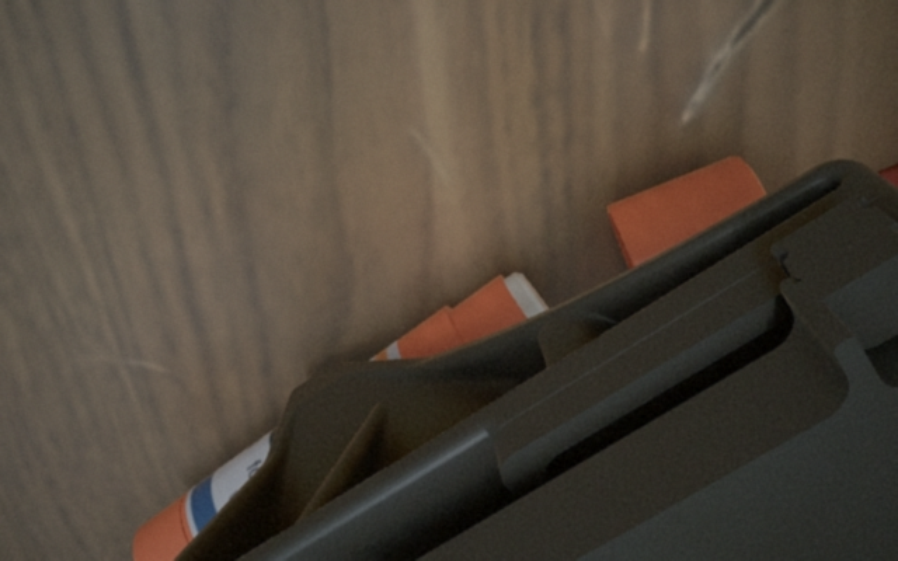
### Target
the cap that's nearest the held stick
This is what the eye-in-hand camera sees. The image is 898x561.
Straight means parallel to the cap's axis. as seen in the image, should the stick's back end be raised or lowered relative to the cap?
it should be raised.
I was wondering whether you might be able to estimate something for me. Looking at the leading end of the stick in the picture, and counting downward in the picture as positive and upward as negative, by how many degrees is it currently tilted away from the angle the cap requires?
-14°
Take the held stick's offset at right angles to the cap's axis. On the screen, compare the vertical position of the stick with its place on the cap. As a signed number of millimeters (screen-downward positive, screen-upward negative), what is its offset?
+2.0 mm
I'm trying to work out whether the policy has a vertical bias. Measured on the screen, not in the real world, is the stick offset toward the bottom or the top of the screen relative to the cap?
Bottom
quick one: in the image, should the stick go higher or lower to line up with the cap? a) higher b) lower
a
